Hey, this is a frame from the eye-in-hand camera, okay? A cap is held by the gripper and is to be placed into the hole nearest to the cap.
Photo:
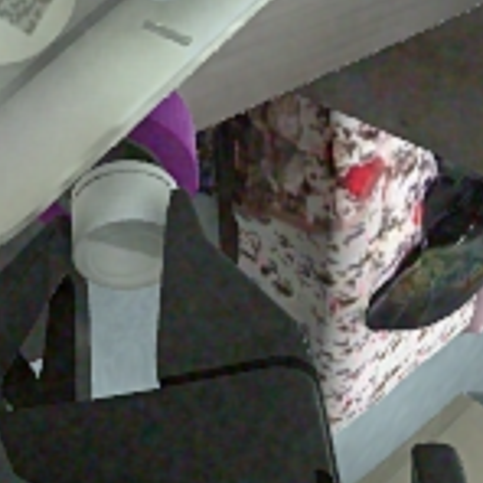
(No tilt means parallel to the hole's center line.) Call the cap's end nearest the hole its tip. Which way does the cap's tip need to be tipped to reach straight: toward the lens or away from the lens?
Away from the lens, by 5°.
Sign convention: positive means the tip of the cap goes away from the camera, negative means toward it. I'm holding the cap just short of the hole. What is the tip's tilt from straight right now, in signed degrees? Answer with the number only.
-5
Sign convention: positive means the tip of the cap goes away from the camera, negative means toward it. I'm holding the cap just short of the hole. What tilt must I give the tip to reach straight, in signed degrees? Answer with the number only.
5
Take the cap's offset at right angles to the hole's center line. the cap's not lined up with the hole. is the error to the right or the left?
to the right
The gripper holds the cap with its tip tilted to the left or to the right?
The tip is tilted to the left.
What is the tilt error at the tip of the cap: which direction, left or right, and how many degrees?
Left, 4°
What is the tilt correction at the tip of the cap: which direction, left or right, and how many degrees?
Right, 4°
